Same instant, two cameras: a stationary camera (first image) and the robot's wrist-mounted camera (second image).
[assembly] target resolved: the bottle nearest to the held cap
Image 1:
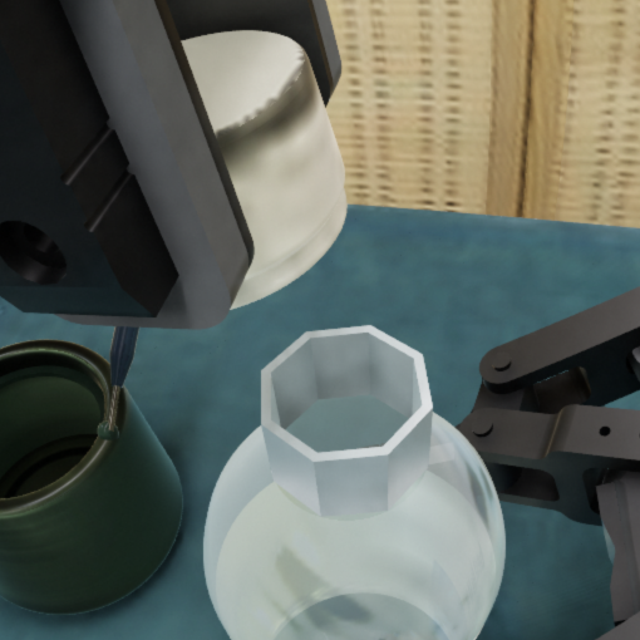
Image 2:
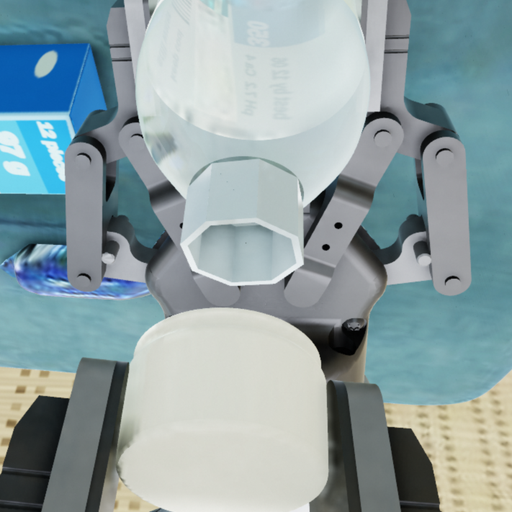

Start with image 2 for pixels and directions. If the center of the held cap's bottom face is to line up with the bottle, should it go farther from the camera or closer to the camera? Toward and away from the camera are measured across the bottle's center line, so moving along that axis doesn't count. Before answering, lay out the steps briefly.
Image 2: leading end at (227, 363), bottle at (242, 254)
Image 1: leading end at (222, 229), bottle at (344, 388)
Let g be the gap along the axis, d the offset away from image 2's camera, and s the offset to the right in image 2
s ≈ -1.7 mm
In image 2 it looks 17.6 mm out along the axis: 0.83 g + 0.56 d = 17.6
In image 1 it looks -12.5 mm across the axis (right is positive): 0.98 d + 0.21 s = -12.5
Solving: g = 29.6 mm, d = -12.4 mm
Answer: Farther
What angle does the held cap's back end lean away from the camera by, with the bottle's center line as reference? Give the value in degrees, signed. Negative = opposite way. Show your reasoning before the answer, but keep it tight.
If it were straight, the held cap would be seen about 66° from end-on
It's seen about 57° from end-on
Its back end leans 66 - 57 = 9° closer to the camera, so its leading end points farther from the camera
Answer: -9
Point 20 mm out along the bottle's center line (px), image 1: (335, 285)
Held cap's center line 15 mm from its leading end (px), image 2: (222, 453)
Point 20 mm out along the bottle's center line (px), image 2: (237, 344)
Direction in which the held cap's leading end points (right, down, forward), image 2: [0.05, -0.68, 0.73]
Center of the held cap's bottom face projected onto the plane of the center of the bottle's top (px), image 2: (236, 217)
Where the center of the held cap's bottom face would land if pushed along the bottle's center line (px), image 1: (256, 390)
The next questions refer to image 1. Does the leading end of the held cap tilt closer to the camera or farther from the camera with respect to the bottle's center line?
Closer
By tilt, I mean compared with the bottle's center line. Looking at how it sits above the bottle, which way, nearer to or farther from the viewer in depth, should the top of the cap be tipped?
Toward the viewer
